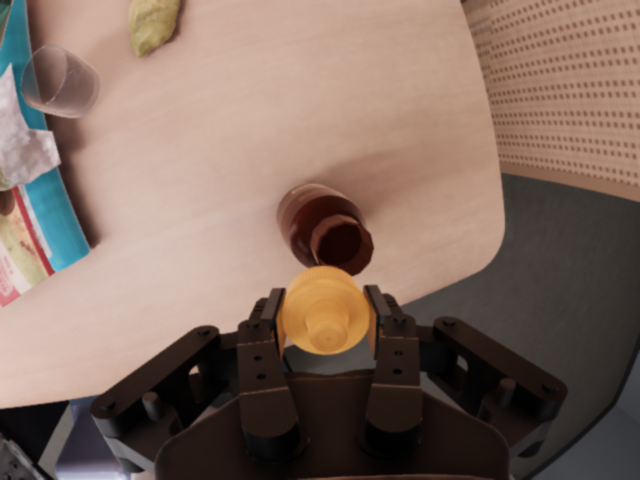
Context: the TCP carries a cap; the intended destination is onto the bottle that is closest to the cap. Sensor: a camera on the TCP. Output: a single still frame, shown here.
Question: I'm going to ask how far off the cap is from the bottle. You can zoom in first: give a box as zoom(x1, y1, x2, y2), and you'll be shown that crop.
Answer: zoom(240, 140, 460, 360)
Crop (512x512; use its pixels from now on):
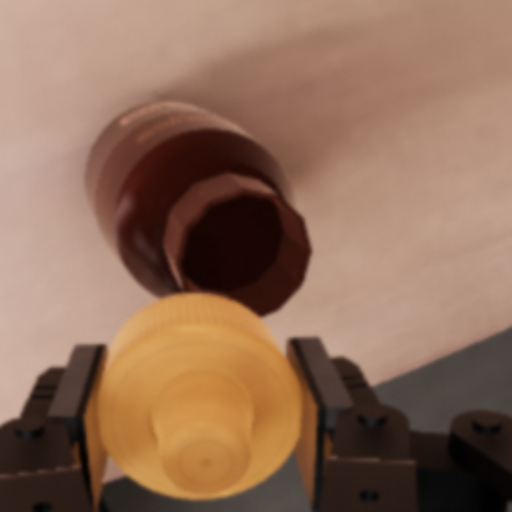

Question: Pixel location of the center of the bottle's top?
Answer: [245, 257]

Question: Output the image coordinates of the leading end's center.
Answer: [194, 371]

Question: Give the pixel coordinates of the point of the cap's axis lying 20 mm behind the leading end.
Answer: [196, 419]

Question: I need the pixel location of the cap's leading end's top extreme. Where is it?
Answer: [194, 290]

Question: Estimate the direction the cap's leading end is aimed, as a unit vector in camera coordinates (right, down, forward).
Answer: [-0.01, -0.30, 0.95]

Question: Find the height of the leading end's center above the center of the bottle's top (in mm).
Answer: 25.2 mm

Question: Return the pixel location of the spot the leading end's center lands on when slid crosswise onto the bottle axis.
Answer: [276, 293]

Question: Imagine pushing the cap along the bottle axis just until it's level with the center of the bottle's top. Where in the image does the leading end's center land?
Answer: [174, 326]

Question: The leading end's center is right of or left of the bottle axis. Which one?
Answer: Left

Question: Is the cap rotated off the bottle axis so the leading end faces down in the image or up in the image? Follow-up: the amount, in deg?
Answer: Up, 1 degree

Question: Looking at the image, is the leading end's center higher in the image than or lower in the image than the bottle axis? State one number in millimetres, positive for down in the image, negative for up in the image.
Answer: 17.0

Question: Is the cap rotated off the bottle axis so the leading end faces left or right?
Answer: Right

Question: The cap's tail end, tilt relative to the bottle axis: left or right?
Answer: Left
